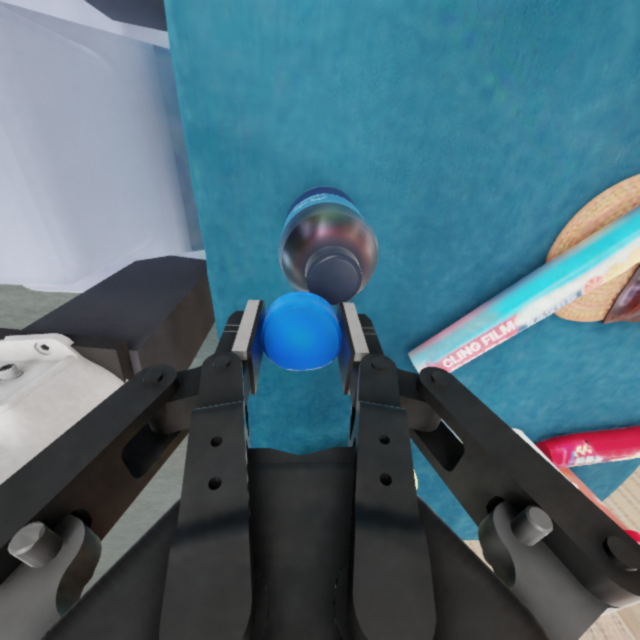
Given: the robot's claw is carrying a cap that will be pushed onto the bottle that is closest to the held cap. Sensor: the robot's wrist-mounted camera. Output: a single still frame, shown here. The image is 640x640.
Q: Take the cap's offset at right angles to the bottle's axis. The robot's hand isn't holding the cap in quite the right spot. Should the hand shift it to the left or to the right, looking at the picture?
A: It should shift it to the right.
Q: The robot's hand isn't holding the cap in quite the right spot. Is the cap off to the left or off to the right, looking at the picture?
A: It's off to the left.
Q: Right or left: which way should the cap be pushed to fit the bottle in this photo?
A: It should be pushed to the right.
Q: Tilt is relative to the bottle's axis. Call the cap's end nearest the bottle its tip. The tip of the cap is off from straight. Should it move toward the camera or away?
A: toward
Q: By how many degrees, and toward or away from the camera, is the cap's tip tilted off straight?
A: 8.0 degrees, away from the camera.
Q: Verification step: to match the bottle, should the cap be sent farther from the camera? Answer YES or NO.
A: NO
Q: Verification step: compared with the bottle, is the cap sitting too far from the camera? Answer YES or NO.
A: YES
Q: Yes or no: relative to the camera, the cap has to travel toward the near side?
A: Yes
